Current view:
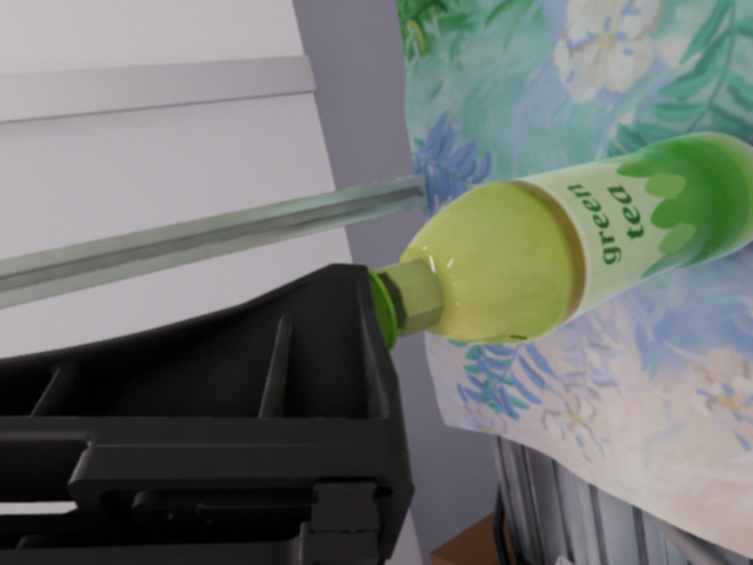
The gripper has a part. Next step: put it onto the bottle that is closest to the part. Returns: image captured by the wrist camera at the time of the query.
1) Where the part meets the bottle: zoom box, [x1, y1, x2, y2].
[310, 220, 470, 380]
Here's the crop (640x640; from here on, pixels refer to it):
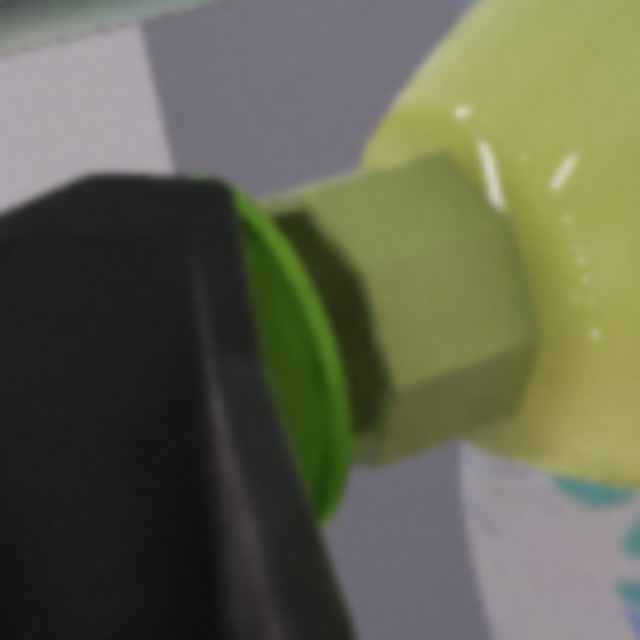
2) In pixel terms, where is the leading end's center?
(238, 357)
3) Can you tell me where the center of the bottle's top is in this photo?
(312, 332)
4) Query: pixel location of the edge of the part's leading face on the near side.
(332, 325)
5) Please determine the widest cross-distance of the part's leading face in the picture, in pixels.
382 px
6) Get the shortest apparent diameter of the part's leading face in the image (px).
177 px
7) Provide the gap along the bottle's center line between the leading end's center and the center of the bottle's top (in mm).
8 mm
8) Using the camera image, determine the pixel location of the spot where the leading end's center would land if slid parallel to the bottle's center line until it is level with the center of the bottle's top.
(313, 332)
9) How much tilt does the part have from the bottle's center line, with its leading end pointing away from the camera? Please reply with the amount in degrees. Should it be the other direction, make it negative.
5
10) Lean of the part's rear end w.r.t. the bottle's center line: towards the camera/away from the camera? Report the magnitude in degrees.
Towards, 5°
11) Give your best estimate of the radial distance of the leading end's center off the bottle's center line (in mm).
0 mm
